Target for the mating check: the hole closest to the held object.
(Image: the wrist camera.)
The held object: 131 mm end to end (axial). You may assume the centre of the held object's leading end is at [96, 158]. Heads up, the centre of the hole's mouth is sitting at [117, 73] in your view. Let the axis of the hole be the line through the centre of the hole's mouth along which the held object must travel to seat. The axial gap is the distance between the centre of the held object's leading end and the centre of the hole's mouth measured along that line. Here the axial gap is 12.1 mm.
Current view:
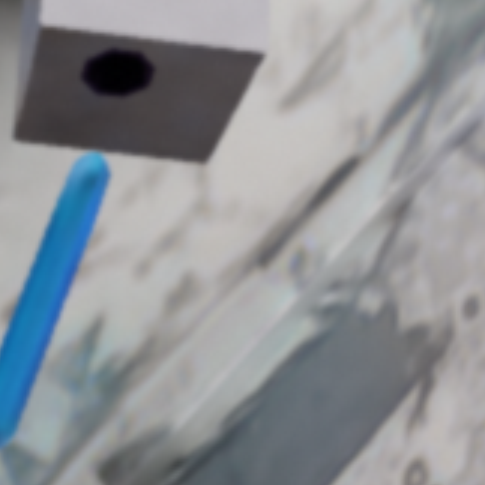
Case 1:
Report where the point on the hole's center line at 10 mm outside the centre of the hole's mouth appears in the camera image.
[114, 138]
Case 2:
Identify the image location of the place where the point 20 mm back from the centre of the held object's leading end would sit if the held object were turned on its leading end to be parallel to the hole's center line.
[89, 292]
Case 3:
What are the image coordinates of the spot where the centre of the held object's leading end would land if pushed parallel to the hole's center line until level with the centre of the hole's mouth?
[101, 81]
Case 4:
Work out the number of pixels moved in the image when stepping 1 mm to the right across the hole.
7.4
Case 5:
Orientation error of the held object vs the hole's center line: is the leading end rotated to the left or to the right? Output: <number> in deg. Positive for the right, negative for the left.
16
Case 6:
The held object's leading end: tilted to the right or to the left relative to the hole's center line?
Right
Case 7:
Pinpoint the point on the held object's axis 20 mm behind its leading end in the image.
[48, 284]
